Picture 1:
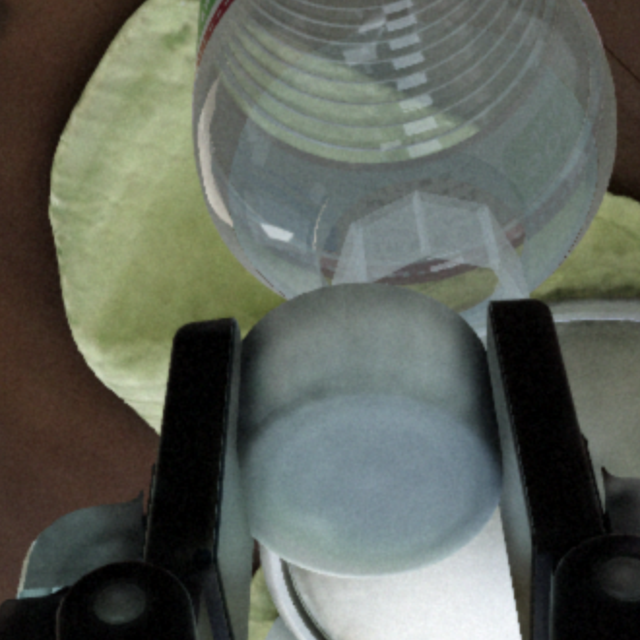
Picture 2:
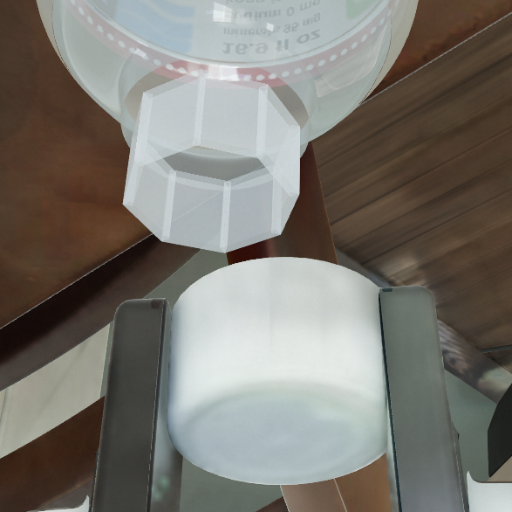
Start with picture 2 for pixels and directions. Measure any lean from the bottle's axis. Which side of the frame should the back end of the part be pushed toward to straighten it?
Left

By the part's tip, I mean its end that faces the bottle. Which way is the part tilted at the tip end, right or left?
Left

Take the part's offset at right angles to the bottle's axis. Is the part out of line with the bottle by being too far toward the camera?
No

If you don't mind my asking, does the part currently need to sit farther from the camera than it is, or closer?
closer

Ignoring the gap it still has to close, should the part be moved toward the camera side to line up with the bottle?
Yes

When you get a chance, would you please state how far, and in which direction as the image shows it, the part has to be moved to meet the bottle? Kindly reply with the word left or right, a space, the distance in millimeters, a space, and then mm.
left 10.8 mm

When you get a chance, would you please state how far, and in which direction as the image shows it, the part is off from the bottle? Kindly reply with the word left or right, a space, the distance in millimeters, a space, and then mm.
right 10.8 mm
